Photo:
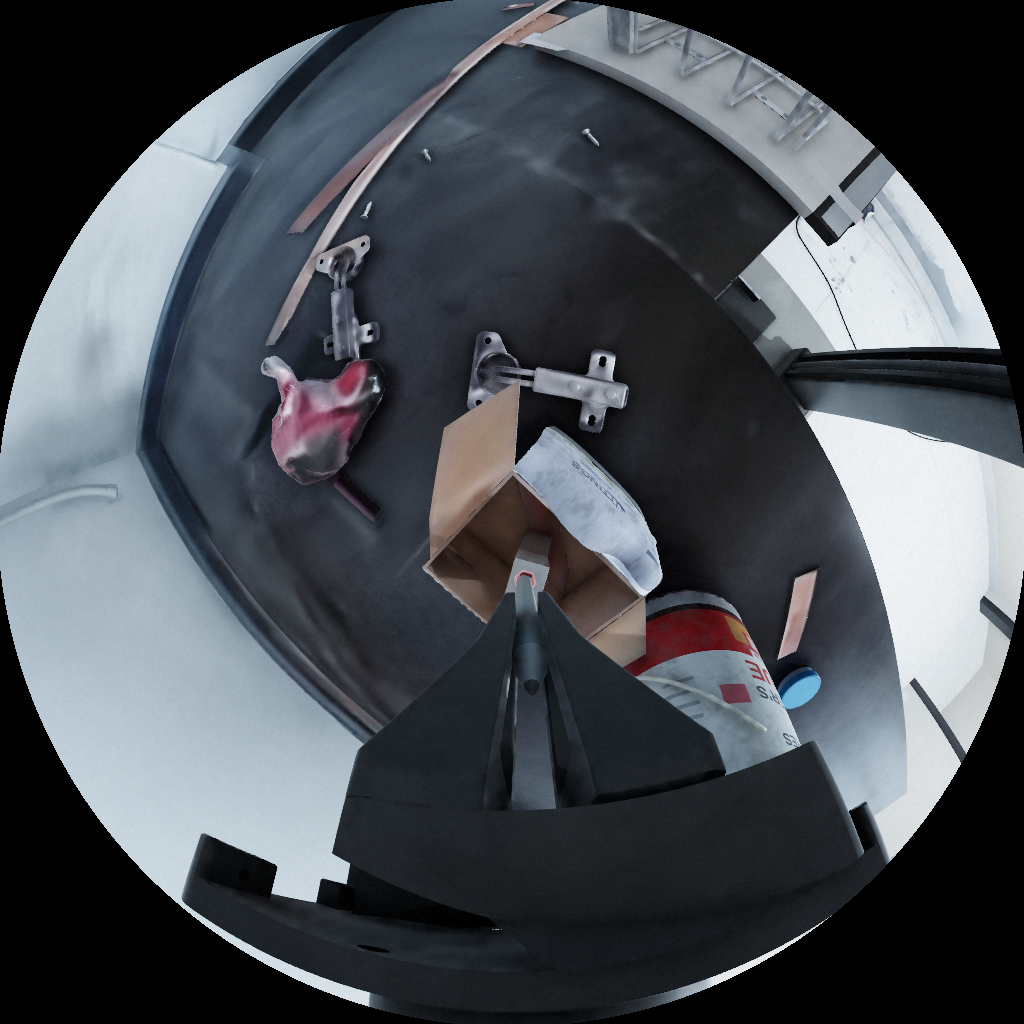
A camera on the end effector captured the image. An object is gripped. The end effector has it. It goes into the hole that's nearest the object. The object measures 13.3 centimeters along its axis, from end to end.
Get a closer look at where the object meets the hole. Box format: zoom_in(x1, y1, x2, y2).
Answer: zoom_in(480, 530, 580, 630)
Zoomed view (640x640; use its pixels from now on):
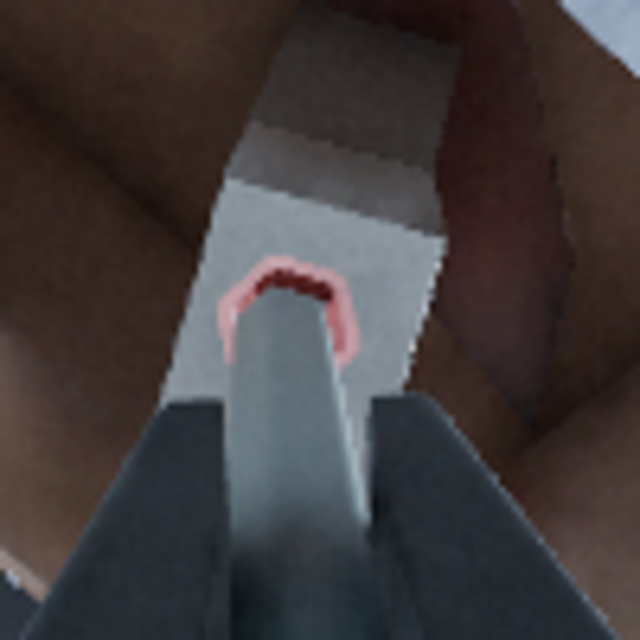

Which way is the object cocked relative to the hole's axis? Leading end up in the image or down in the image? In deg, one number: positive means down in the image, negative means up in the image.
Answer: 2

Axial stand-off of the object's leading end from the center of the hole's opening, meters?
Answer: Unclear when looking along the axis: about 0.0080 to 0.0300 m. A side view would help.
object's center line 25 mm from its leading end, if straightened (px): [271, 400]

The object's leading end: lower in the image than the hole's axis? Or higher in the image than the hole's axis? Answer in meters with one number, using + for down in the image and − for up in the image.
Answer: -0.0024

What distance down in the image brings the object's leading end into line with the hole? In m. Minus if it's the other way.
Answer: 0.0024
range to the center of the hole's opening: 21.3 cm
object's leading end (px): [282, 334]
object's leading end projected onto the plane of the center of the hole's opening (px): [288, 302]
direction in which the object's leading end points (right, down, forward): [0.02, 0.04, 1.00]
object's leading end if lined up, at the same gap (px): [282, 361]
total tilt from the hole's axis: 3°
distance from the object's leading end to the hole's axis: 0.0024 m
